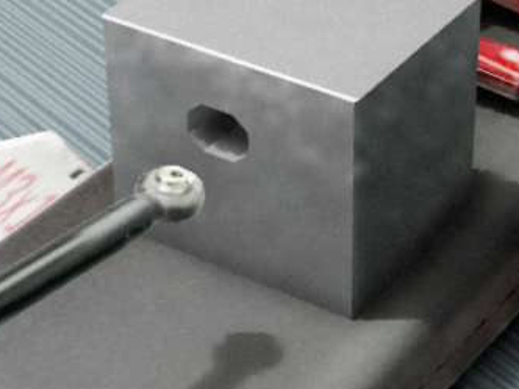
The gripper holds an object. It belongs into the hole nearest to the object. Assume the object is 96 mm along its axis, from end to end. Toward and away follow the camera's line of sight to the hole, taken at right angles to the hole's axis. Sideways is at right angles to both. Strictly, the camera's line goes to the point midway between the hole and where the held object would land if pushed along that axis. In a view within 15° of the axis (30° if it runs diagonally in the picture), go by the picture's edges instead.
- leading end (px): x=189, y=182
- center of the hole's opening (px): x=217, y=133
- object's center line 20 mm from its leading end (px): x=102, y=236
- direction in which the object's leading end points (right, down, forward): [0.55, -0.30, 0.78]
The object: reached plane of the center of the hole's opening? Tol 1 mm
no
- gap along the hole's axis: 15.8 mm
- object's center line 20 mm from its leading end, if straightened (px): x=102, y=253
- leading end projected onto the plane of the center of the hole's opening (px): x=252, y=131
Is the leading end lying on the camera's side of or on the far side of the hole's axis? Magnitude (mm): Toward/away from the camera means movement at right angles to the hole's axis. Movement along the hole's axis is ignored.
6.2 mm to the camera's side
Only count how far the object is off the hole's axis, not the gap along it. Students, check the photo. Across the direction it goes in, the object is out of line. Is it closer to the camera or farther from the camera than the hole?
Closer
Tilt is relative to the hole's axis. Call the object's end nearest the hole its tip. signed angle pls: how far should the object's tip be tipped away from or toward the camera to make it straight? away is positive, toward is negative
-6.2°
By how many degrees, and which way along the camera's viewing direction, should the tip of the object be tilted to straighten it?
6.2° toward the camera
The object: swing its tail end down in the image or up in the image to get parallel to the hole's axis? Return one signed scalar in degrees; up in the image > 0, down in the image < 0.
-5.0
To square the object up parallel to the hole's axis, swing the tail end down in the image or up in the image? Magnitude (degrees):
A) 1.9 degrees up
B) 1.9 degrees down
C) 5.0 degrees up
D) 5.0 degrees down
D
